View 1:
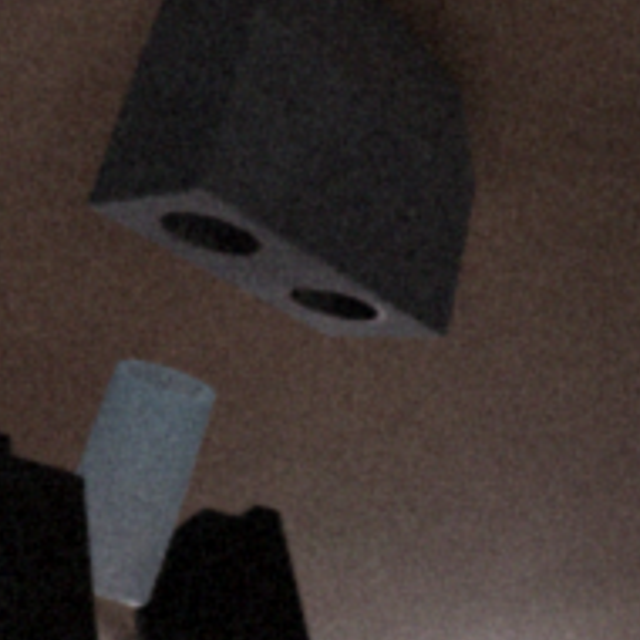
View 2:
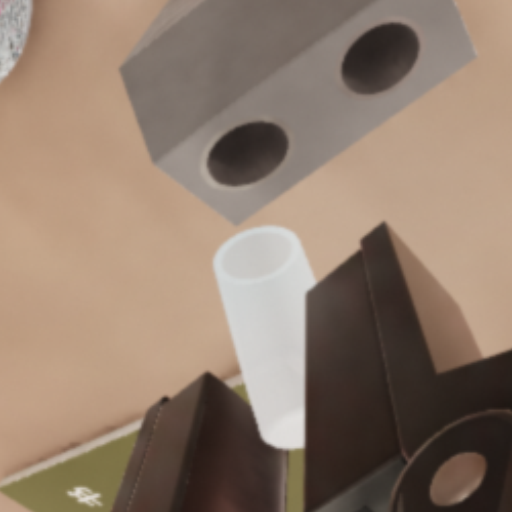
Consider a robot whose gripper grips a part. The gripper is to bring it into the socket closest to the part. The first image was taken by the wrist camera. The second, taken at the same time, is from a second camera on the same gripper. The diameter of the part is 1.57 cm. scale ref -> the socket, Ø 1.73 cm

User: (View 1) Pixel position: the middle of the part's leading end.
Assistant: (165, 380)

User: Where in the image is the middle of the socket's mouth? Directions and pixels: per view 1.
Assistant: (210, 234)

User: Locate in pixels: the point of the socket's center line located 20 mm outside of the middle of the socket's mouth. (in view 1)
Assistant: (174, 349)

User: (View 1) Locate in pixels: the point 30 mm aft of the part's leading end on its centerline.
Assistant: (98, 574)

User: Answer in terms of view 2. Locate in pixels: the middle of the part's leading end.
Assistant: (257, 256)

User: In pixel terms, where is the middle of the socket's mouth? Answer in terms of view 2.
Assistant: (248, 155)

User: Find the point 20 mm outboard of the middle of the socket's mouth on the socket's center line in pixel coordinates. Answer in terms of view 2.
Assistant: (285, 228)

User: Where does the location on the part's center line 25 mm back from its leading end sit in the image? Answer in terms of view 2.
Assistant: (299, 383)

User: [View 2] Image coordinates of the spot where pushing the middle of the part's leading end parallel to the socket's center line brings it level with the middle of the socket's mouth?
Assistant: (209, 153)

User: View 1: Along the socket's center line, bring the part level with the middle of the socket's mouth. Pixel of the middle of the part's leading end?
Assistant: (216, 218)

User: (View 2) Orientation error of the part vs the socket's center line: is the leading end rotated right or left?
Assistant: right

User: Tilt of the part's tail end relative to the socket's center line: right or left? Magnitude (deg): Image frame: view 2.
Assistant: left, 5°

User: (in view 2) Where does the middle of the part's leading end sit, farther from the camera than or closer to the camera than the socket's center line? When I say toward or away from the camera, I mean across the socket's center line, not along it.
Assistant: closer

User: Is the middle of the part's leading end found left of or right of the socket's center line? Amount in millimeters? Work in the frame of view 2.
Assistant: left, 6.7 mm

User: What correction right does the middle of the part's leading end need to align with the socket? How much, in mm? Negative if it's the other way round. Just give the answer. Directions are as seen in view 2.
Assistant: 6.7

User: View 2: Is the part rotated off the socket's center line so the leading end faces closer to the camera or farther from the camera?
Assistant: farther
